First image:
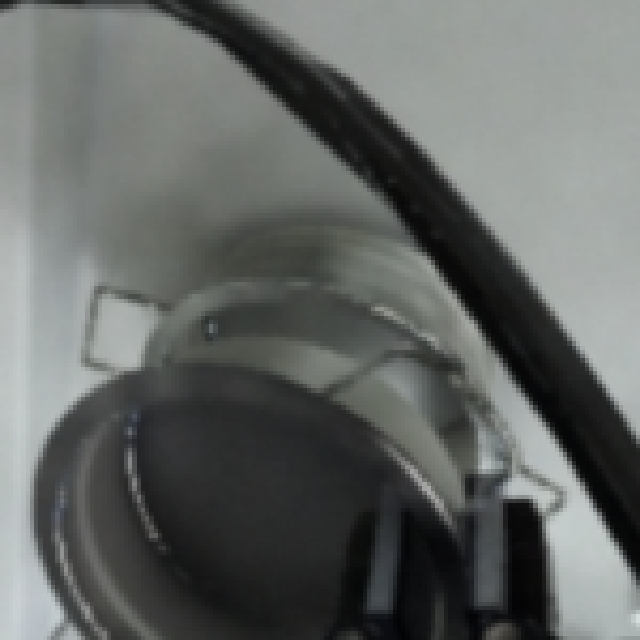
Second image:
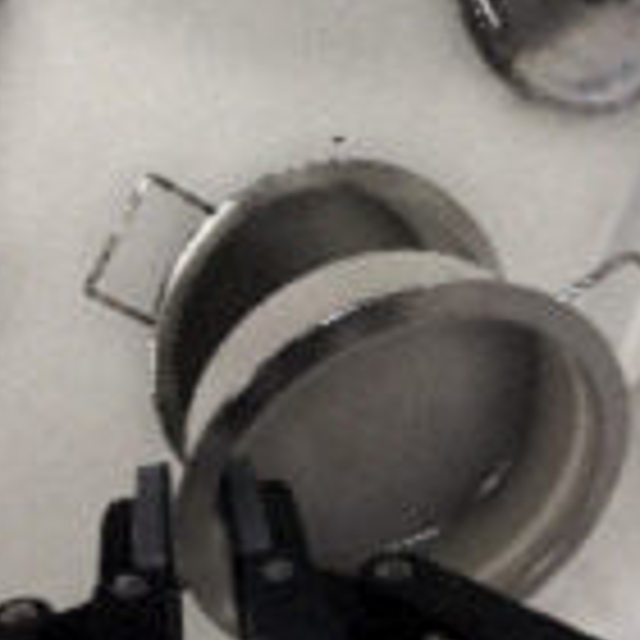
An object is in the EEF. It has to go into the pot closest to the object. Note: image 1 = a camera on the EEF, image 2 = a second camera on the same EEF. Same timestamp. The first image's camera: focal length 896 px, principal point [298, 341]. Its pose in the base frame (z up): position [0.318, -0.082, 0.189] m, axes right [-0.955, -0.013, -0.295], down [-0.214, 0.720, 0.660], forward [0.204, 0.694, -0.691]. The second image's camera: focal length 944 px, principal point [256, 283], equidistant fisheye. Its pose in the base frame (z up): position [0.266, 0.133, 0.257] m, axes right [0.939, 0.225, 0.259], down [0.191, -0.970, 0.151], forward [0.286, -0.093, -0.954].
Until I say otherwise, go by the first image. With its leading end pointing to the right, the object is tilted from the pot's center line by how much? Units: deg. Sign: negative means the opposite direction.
6
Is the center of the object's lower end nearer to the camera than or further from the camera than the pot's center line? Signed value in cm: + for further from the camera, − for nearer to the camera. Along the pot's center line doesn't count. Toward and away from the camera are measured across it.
-0.89
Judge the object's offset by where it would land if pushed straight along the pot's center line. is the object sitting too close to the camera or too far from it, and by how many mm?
too close to the camera, 8.9 mm
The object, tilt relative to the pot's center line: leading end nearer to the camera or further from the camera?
further
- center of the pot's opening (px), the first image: [312, 430]
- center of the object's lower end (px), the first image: [287, 498]
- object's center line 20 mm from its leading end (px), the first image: [256, 550]
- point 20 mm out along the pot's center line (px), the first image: [289, 489]
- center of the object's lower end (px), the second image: [371, 419]
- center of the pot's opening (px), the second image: [344, 355]
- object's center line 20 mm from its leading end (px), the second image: [402, 473]
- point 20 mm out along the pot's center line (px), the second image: [374, 374]
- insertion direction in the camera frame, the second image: [-0.26, -0.15, 0.95]
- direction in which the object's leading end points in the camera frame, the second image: [-0.22, -0.44, 0.87]
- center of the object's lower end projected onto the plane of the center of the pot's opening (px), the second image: [329, 387]
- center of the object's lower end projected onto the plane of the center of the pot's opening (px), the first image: [321, 410]
